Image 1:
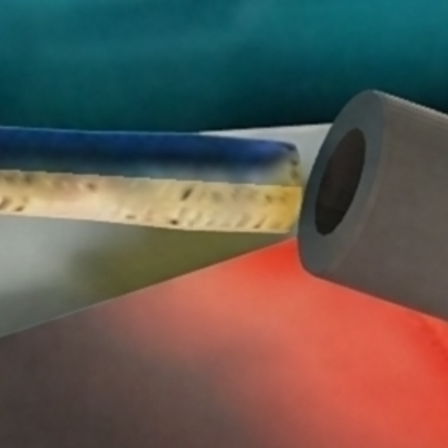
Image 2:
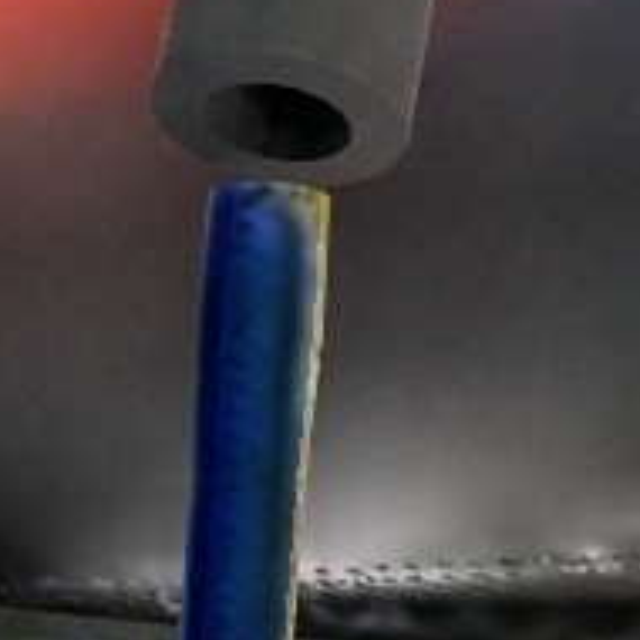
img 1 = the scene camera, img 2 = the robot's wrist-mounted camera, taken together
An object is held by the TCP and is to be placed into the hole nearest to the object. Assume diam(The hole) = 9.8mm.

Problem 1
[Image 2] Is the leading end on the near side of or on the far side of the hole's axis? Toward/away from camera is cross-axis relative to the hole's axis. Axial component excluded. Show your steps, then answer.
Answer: Image 2: leading end at (269, 195), hole at (277, 124)
Image 1: leading end at (288, 187), hole at (340, 181)
Let g be the gap along the axis, d the offset away from image 2's camera, and s the offset to the right in image 2
s ≈ 0.5 mm
In image 2 it looks 4.6 mm out along the axis: 0.88 g + 0.48 d = 4.6
In image 1 it looks 1.9 mm across the axis (down is positive): 0.85 d + 0.53 s = 1.9
Solving: g = 4.2 mm, d = 1.9 mm
Answer: Far side
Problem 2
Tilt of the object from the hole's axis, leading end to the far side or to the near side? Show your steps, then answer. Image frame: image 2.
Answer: If it were straight, the object would be seen about 64° from end-on
It's seen about 77° from end-on
Its rear end leans 77 - 64 = 13° to the far side, so its leading end points to the near side
Answer: Near side
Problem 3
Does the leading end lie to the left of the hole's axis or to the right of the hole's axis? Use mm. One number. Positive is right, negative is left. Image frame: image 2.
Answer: 0.5
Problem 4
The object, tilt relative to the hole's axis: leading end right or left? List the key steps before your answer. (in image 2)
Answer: Leading end at (269, 195)
20 mm back along its center line: (246, 499)
If it were straight, that would be at (209, 484)
The difference has a component of 40.2 px right
At about 15.73 px/mm, that's 40.2 / 15.73 = 2.6 mm
Its rear end leans asin(2.6 / 20) = 7° that way, so its leading end points left
Answer: Left
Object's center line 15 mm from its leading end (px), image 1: (122, 177)
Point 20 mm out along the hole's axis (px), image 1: (132, 109)
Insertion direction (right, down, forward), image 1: [0.91, 0.32, 0.27]
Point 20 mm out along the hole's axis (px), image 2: (216, 411)
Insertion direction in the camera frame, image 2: [0.20, -0.94, 0.26]
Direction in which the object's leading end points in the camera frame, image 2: [0.08, -1.00, 0.04]
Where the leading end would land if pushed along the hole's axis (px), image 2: (281, 139)
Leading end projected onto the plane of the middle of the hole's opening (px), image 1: (330, 201)
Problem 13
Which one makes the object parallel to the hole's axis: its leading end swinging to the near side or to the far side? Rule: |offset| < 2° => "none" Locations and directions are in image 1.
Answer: none
